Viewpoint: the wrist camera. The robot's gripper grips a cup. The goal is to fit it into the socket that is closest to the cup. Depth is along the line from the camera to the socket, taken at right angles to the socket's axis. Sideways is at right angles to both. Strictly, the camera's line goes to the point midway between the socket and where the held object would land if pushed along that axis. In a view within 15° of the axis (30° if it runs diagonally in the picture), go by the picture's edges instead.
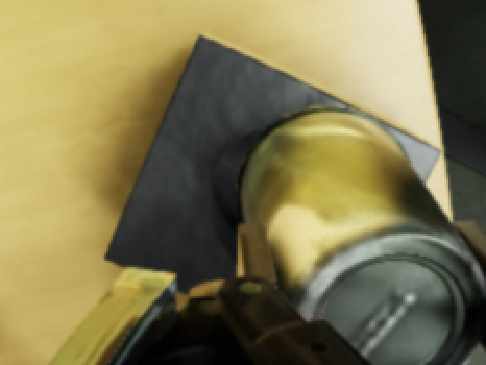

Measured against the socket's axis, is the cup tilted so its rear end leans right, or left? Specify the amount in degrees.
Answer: 0°
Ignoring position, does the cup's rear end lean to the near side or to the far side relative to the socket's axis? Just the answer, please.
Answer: far side
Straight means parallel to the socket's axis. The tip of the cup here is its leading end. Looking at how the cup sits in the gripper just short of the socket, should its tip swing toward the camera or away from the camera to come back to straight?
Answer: Its tip should swing 3° away from the camera.
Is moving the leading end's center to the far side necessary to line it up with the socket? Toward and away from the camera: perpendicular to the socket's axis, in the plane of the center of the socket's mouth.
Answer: yes
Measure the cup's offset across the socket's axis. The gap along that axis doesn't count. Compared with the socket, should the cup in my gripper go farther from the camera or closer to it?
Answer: It should go farther from the camera.
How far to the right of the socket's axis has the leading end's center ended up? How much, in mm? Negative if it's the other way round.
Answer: 14.2
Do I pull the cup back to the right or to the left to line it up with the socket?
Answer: left
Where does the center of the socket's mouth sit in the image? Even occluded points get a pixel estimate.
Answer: [290, 203]
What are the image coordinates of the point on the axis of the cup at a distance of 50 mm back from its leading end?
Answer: [354, 250]
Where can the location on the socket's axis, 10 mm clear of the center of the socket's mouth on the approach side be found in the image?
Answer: [292, 211]
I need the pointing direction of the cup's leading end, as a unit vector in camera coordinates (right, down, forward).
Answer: [0.02, -0.35, 0.94]
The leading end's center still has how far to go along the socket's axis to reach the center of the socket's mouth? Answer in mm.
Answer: Can't tell exactly from this far: probably 7 to 32 mm. A closer look would help.
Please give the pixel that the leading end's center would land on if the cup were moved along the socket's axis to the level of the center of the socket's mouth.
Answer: [319, 178]
